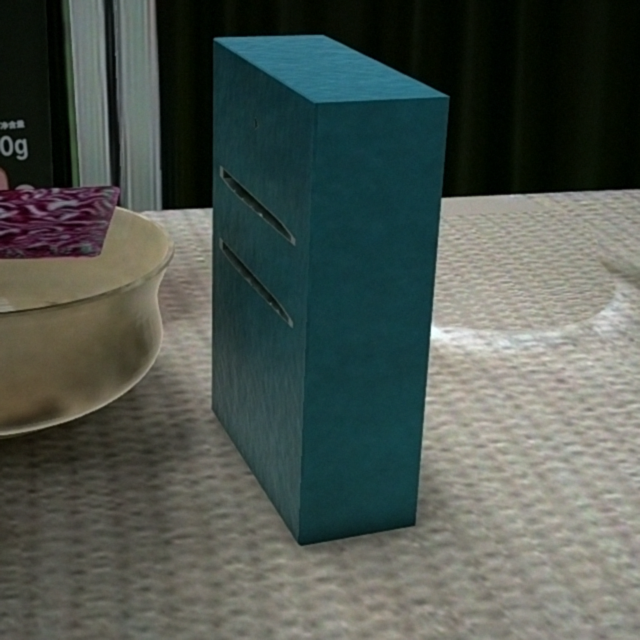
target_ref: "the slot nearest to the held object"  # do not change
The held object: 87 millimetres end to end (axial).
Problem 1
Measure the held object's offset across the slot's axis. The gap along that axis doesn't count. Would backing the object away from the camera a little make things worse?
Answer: No

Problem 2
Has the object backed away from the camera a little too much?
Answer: No

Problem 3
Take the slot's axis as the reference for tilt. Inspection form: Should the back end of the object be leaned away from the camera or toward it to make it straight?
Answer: The back end should be leaned 17° toward the camera.

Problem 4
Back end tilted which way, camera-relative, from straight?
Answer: Away from the camera.

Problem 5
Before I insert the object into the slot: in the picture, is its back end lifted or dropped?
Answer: Lifted

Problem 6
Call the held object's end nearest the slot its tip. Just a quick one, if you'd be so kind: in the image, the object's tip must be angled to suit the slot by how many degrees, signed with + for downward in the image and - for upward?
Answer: -4°

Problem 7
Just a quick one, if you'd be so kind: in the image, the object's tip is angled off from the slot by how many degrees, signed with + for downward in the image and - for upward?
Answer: +4°

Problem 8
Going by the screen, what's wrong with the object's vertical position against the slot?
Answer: It's low
